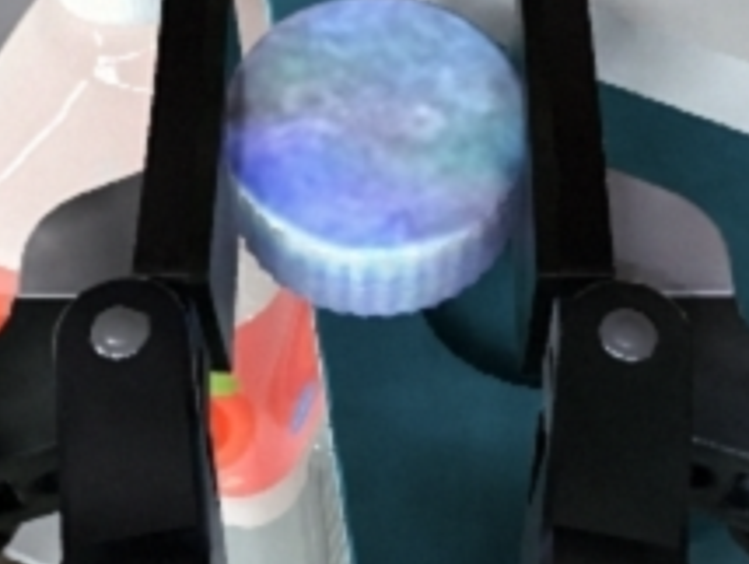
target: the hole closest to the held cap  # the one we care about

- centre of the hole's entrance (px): (545, 267)
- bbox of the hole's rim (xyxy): [411, 160, 680, 388]
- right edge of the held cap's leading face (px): (522, 193)
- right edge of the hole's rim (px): (681, 275)
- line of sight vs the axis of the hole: 33°
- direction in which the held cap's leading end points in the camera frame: [-0.01, 0.50, 0.87]
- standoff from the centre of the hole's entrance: 24 mm
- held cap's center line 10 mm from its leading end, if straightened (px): (373, 127)
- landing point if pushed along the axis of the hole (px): (380, 293)
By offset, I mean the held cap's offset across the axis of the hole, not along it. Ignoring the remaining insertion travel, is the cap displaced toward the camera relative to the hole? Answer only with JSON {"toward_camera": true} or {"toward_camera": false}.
{"toward_camera": true}
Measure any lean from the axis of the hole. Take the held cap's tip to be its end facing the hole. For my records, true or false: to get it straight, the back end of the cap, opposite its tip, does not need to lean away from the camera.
False
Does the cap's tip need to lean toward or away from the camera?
It needs to lean toward the camera.
